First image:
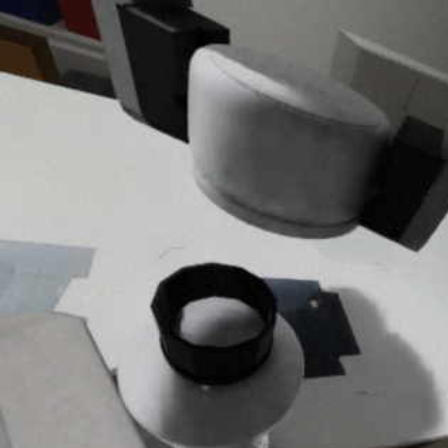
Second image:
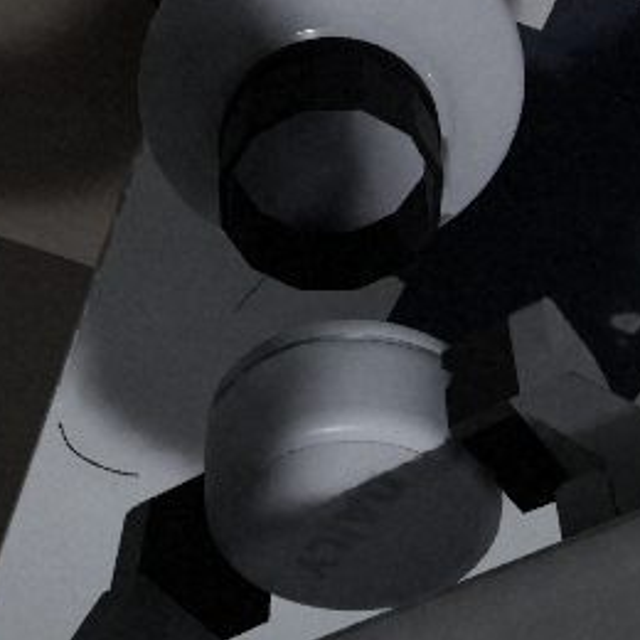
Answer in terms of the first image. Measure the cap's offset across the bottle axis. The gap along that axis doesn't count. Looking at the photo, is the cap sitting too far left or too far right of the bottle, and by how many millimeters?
Too far right, 14 mm
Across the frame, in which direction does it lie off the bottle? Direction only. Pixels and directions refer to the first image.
right
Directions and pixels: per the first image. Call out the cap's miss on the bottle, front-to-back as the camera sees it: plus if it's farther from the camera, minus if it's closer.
+11 mm
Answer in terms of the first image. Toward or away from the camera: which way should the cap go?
Toward the camera
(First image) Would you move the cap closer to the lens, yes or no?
Yes
